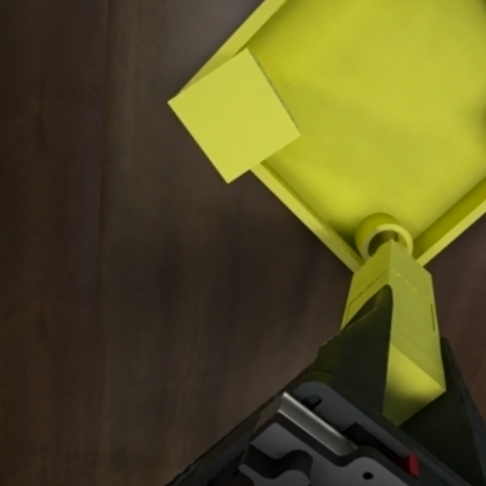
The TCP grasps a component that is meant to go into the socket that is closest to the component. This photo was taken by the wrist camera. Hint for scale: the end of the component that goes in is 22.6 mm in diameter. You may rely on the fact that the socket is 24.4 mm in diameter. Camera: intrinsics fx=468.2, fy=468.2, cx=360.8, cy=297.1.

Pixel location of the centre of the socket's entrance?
(387, 249)

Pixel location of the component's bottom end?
(392, 257)

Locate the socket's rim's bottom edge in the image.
(387, 268)

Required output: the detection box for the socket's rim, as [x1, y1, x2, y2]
[367, 229, 407, 268]

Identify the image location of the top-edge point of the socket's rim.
(388, 229)

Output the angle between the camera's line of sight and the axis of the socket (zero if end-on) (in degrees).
24°

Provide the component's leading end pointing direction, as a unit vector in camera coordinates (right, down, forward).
[0.08, -0.45, 0.89]

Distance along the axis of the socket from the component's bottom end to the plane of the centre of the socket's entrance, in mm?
12.1 mm

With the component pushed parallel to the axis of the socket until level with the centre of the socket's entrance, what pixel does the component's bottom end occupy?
(387, 250)

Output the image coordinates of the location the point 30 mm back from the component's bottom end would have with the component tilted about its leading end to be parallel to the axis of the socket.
(405, 277)

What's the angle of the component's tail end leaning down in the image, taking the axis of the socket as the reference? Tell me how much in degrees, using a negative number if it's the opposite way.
1

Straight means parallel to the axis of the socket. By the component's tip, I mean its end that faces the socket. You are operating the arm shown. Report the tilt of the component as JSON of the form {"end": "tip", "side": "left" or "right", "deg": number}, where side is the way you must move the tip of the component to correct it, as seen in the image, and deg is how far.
{"end": "tip", "side": "left", "deg": 15}

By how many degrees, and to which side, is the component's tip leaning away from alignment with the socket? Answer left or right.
15 degrees, right
